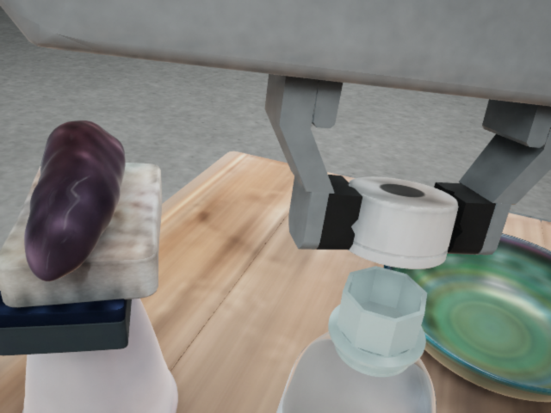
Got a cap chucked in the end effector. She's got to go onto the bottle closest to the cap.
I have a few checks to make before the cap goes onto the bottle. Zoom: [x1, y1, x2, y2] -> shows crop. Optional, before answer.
[280, 130, 510, 360]
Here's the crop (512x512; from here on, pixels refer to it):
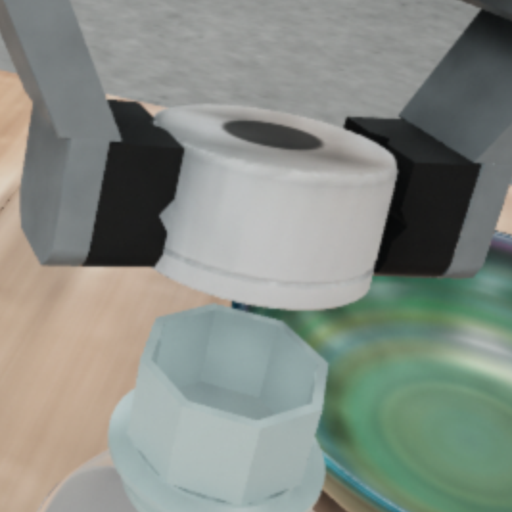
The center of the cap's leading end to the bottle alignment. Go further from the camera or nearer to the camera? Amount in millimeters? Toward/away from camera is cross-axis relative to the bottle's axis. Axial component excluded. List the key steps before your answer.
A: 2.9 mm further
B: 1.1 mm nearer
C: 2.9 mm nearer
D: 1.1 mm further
Leading end at (246, 259), bottle at (235, 361)
Gap along the axis ≈ 14.7 mm
Pushed straight on, it lands at (226, 346)
Its miss has a component of 12.5 px further from the camera
Scale that way ≈ 4.36 px/mm
Offset = 12.5 / 4.36 = 2.9 mm
Answer: C
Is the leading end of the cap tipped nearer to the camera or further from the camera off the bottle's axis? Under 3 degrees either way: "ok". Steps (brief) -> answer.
Leading end at (246, 259)
10 mm back along its center line: (260, 188)
If it were straight, that would be at (260, 195)
The difference has a component of 7.7 px further from the camera
At about 3.69 px/mm, that's 7.7 / 3.69 = 2.1 mm
Its tail end leans asin(2.1 / 10) = 12° that way, so its leading end points nearer to the camera
Answer: nearer
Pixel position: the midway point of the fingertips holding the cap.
(241, 262)
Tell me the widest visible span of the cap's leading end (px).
246 px
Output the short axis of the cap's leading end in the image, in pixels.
82 px
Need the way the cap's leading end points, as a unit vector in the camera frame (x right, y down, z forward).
[-0.12, 0.95, 0.30]
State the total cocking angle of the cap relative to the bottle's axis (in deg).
12 degrees
